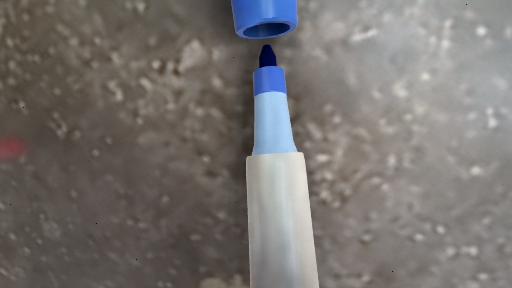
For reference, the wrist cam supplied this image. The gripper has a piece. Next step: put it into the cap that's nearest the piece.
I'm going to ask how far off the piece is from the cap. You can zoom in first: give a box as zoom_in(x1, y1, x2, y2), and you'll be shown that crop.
zoom_in(200, 0, 380, 180)
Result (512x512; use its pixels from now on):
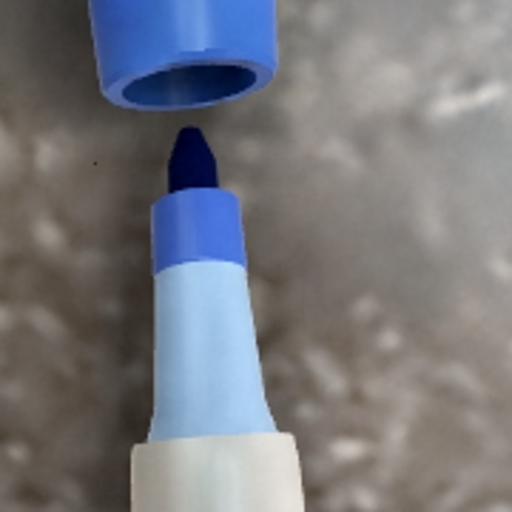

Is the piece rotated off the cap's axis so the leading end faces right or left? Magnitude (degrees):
right, 0.7 deg

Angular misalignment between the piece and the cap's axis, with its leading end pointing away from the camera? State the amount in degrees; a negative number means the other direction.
16.4

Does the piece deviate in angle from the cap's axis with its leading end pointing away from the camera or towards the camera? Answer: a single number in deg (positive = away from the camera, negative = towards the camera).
16.4

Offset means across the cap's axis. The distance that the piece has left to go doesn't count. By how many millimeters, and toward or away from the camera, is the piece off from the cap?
1.8 mm away from the camera.

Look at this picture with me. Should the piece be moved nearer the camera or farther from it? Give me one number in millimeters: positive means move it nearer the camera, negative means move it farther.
+1.8 mm
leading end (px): (189, 129)
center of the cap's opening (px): (188, 87)
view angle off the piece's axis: 61.7 deg
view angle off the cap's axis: 75.1 deg
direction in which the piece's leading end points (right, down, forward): [-0.07, -0.99, 0.11]
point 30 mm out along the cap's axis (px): (219, 435)
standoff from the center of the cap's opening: 2.9 mm
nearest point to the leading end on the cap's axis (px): (192, 124)
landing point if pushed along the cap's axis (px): (186, 93)
